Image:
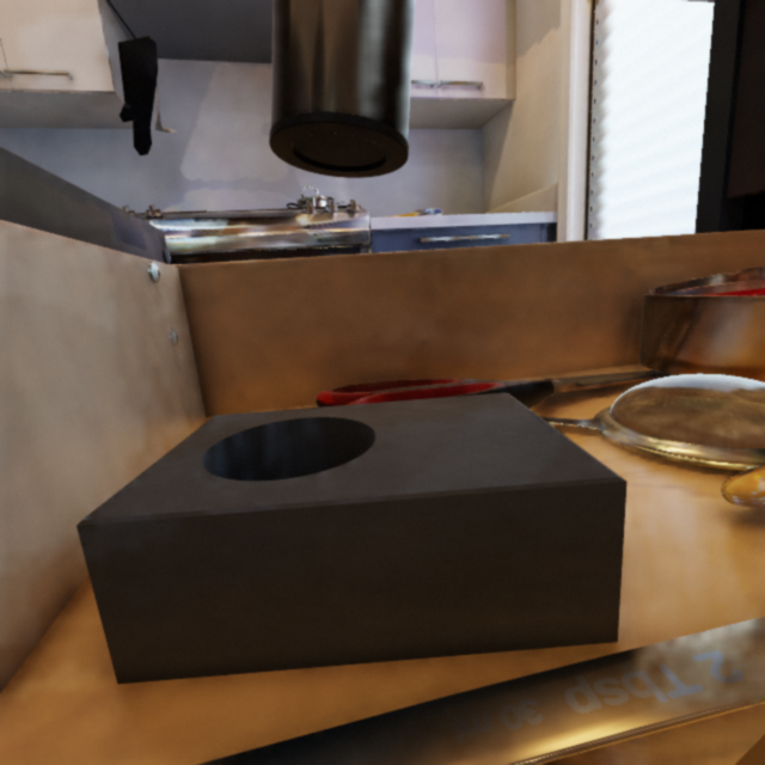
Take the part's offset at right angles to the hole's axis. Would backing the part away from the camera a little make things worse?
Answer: Yes
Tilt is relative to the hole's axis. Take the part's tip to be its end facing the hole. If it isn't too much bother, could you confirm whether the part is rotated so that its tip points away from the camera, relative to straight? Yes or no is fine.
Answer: No
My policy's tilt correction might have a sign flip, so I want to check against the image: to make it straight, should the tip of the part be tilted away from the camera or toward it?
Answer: The tip should be tilted away from the camera.
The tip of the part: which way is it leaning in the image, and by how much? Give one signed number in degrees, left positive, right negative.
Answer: 8°
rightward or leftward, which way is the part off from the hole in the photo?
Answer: rightward
